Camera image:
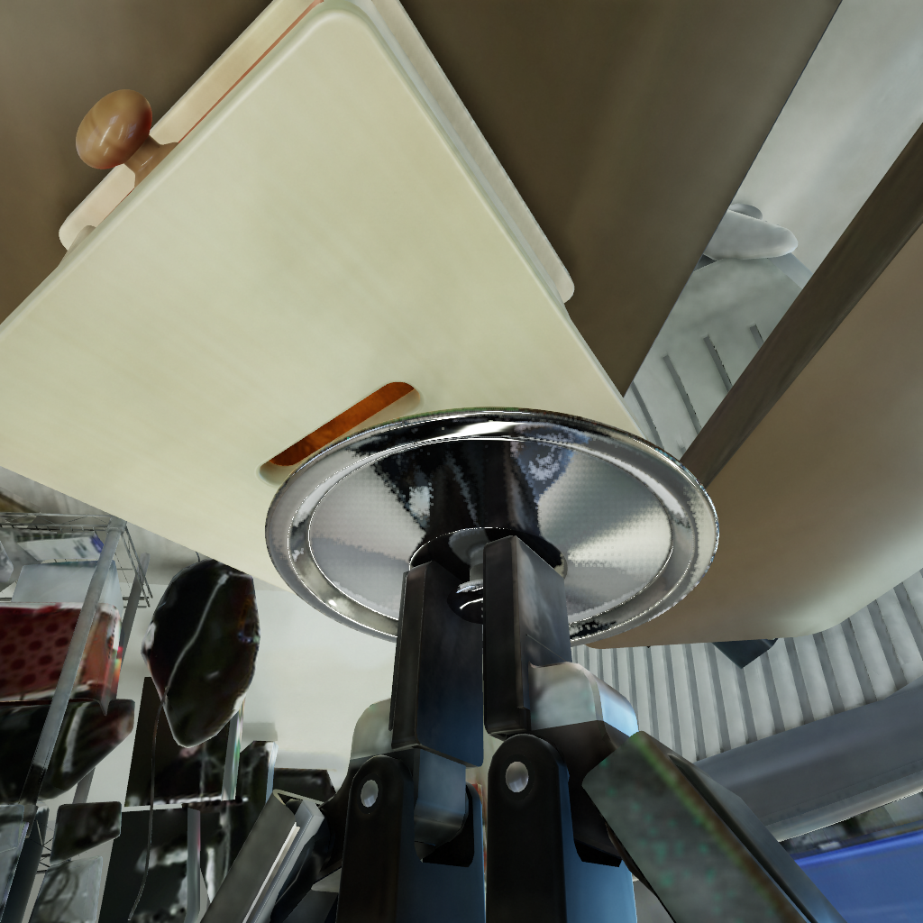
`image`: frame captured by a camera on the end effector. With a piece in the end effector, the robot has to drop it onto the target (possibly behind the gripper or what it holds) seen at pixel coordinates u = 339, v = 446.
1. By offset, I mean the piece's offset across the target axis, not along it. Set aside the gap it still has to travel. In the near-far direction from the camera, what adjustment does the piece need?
Move it farther from the camera.

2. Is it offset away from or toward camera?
Toward

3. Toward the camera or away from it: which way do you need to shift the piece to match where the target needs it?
Away

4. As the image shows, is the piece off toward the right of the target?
Yes

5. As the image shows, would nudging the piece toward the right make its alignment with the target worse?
Yes

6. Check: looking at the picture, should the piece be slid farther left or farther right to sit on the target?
Farther left

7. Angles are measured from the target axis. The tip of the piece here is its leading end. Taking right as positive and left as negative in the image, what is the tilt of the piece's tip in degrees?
9°

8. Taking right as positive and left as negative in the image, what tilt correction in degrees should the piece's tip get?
-9°

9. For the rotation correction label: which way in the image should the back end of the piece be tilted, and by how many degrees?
Right, 9°
